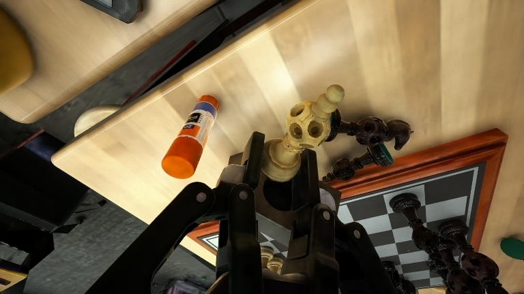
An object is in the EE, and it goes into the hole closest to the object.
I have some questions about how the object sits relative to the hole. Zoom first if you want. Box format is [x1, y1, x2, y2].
[170, 10, 390, 230]
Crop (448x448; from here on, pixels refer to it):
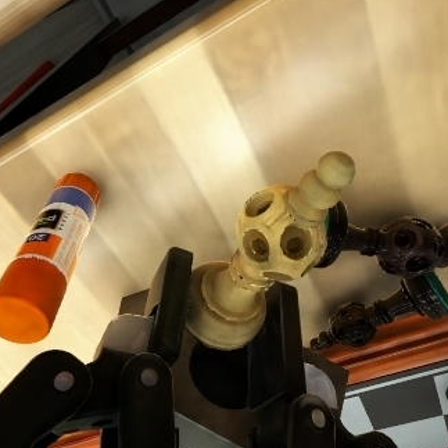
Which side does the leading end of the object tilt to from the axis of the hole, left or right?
Left
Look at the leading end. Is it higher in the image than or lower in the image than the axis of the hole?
Higher
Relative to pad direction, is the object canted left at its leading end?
No
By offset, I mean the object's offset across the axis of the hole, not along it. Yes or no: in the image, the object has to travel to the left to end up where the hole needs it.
No
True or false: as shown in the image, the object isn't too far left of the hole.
False
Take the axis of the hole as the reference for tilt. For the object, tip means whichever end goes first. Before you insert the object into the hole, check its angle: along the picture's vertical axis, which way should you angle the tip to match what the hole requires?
Down
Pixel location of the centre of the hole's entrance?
(229, 367)
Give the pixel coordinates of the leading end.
(217, 308)
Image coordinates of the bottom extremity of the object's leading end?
(218, 351)
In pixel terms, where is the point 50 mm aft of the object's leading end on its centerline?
(296, 210)
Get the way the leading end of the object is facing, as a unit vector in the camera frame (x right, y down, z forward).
[-0.30, 0.50, 0.81]
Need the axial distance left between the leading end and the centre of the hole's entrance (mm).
28 mm
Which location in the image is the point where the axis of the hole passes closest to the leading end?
(257, 335)
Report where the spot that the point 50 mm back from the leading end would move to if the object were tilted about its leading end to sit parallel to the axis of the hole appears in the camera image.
(282, 202)
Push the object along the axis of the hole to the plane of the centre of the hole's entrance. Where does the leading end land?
(195, 344)
